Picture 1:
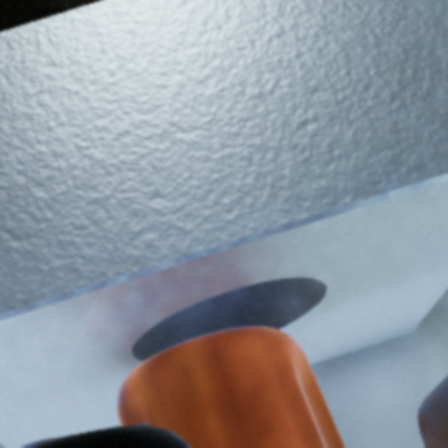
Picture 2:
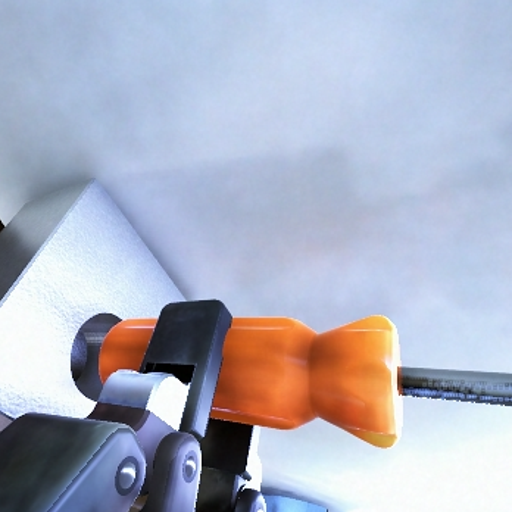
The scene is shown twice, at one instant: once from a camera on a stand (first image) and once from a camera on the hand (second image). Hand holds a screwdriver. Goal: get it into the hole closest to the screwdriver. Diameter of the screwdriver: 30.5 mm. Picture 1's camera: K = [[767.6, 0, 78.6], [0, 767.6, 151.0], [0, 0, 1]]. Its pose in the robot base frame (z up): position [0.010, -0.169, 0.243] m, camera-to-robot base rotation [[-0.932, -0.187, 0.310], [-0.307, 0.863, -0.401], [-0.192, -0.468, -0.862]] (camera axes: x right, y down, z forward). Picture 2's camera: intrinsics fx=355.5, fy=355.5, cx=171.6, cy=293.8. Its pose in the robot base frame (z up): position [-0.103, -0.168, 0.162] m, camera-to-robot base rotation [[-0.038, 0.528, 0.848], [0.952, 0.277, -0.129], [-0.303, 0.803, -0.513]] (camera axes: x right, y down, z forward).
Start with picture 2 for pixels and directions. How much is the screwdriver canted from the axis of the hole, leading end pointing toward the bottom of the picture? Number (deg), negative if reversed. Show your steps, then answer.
Leading end at (123, 359)
50 mm back along its center line: (248, 369)
If it were straight, that would be at (248, 366)
The difference has a component of 2.4 px toward the bottom of the picture
At about 3.48 px/mm, that's 2.4 / 3.48 = 0.7 mm
Its back end leans asin(0.7 / 50) = 1° that way, so its leading end points toward the top of the picture
Final answer: -1
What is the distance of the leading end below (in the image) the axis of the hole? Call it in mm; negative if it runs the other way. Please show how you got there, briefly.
Leading end at (123, 359), hole at (105, 356)
Gap along the axis ≈ 2.9 mm
Pushed straight in, it lands at (117, 358)
Its miss has a component of 1.6 px toward the bottom of the picture
Scale that way ≈ 2.73 px/mm
Offset = 1.6 / 2.73 = 0.6 mm
Final answer: 0.6
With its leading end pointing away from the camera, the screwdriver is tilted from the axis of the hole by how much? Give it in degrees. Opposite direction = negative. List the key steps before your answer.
Leading end at (123, 359)
50 mm back along its center line: (248, 369)
If it were straight, that would be at (248, 366)
The difference has a component of 0.3 px nearer to the camera
At about 1.39 px/mm, that's 0.3 / 1.39 = 0.2 mm
Its back end leans asin(0.2 / 50) = 0° that way
Final answer: 0
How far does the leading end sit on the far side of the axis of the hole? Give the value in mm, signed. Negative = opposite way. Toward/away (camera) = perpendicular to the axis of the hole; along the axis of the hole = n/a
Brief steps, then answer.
Picture 2: leading end at (123, 359), hole at (105, 356)
Picture 1: leading end at (200, 356), hole at (229, 323)
Let g be the gap along the axis, d the offset away from picture 2's camera, and s the offset downward in picture 2
s ≈ 0.6 mm
In picture 2 it looks 6.6 mm out along the axis: 0.7 g + 0.72 d = 6.6
In picture 1 it looks -6.1 mm across the axis (right is positive): -0.93 d - 0.37 s = -6.1
Solving: g = 2.9 mm, d = 6.3 mm
Final answer: 6.3
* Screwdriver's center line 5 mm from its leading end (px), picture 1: (211, 387)
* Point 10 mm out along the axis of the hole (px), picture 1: (253, 385)
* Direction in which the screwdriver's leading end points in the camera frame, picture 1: [-0.26, -0.82, 0.52]
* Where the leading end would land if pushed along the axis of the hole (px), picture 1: (194, 339)
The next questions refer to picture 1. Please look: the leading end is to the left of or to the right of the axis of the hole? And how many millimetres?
6.1 mm left
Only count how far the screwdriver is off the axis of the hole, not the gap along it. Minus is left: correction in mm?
6.1 mm
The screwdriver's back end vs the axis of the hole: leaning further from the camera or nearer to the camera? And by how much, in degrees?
1° nearer
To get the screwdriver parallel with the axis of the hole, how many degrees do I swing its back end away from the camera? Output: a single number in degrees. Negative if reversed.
1
